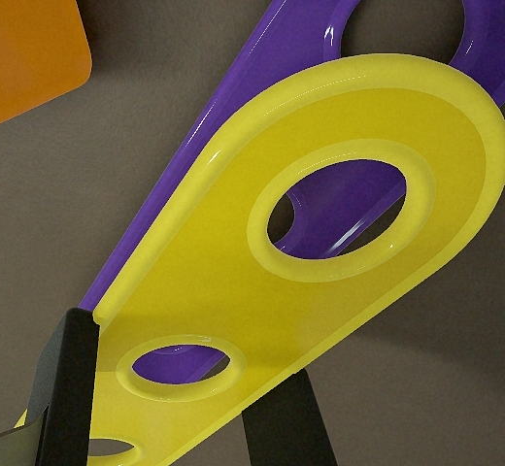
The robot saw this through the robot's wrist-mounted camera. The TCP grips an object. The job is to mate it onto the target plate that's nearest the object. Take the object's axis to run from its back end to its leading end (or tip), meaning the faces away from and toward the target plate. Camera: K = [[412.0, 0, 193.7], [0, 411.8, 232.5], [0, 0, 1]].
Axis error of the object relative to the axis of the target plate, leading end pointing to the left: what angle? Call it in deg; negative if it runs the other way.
+14
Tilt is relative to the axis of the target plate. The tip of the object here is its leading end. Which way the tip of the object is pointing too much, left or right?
It points too much to the left.
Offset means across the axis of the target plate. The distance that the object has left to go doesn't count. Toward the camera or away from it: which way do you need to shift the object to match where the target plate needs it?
Away
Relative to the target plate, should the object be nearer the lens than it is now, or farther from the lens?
Farther
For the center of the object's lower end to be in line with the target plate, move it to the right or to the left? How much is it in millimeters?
right, 0.3 mm
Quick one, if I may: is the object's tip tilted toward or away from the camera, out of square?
Toward
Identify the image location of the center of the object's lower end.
[181, 358]
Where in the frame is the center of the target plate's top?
[199, 279]
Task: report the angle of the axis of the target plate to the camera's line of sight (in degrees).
41°
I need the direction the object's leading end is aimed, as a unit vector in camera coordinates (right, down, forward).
[-0.08, -0.67, 0.73]
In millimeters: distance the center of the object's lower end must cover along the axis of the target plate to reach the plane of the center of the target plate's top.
30.1 mm
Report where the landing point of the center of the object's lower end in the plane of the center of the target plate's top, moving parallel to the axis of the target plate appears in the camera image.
[198, 277]
